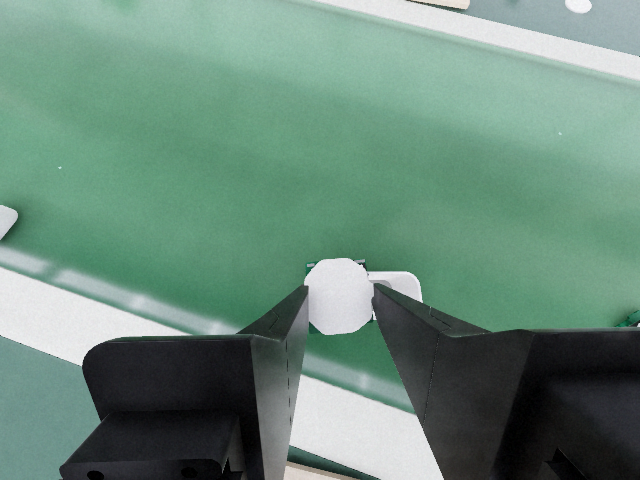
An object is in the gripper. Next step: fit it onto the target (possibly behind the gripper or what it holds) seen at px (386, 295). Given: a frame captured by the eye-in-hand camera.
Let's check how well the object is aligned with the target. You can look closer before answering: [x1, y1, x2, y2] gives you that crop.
[200, 180, 490, 470]
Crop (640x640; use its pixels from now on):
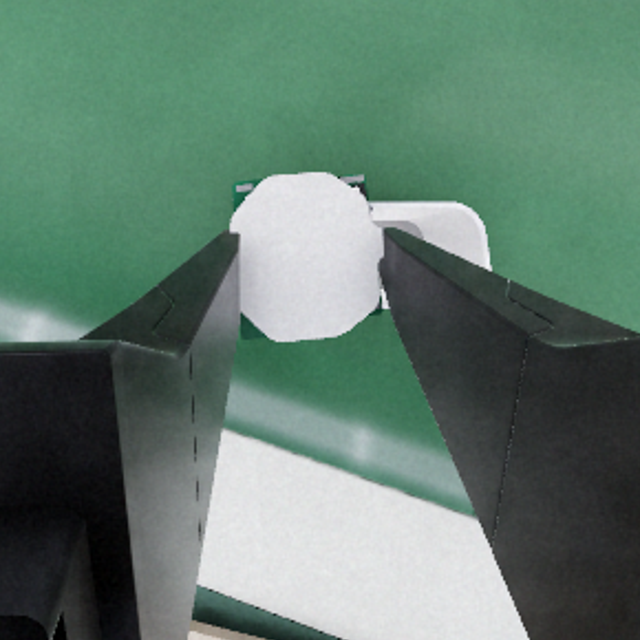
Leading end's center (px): (305, 251)
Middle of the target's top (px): (410, 253)
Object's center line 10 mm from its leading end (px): (310, 251)
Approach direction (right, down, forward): [-0.03, 0.27, 0.96]
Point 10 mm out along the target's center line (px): (425, 253)
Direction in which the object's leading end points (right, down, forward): [-0.04, 0.25, 0.97]
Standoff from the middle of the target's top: 3.6 mm
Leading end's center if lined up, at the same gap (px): (415, 253)
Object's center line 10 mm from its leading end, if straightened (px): (310, 250)
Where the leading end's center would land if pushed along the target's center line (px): (303, 251)
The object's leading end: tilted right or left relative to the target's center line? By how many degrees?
Left, 1°
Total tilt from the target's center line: 1°
